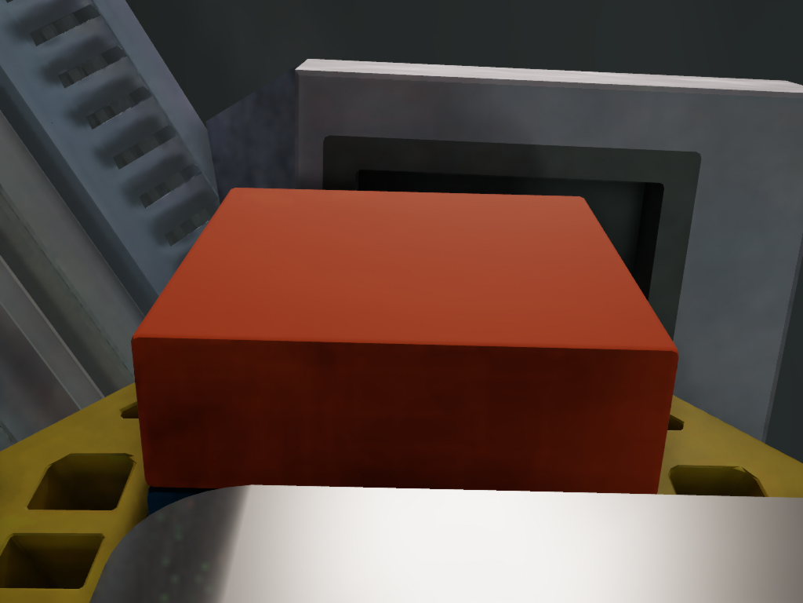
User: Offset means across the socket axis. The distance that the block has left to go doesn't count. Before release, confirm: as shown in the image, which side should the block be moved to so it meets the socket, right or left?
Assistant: Right
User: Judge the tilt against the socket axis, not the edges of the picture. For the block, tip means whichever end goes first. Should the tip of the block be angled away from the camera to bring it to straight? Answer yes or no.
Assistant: yes
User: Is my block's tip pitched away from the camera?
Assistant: No.
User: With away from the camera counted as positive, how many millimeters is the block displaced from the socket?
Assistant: -6.0 mm
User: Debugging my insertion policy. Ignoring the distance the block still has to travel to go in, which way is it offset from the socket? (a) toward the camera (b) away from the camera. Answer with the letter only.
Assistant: a
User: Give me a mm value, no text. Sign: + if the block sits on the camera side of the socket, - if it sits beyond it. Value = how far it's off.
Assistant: 6.0
